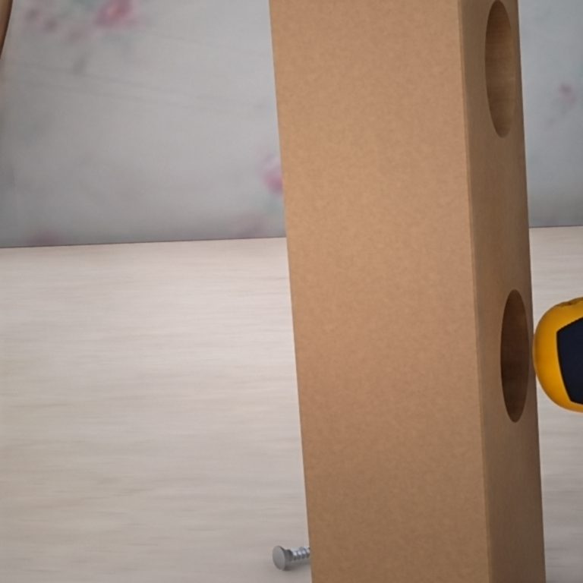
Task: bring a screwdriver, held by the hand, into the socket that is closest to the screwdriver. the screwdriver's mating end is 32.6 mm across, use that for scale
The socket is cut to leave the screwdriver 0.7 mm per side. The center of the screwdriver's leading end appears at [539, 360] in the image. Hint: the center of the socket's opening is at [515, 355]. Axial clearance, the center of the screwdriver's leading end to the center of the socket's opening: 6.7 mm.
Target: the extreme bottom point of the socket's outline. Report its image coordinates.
[515, 422]

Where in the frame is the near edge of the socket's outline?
[499, 355]

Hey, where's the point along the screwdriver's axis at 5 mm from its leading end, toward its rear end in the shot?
[558, 358]

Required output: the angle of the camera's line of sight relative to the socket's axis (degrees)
77

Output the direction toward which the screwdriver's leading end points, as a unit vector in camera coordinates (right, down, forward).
[-0.87, 0.14, 0.48]

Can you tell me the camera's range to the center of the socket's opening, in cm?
41.6 cm

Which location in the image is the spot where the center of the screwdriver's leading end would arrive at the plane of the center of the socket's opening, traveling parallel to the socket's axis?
[513, 360]

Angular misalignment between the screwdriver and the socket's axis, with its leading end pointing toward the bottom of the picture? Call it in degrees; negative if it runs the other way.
7

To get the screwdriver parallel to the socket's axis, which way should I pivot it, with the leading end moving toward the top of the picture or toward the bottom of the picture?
Up

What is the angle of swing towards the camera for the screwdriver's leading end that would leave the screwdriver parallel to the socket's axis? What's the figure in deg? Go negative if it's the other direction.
9
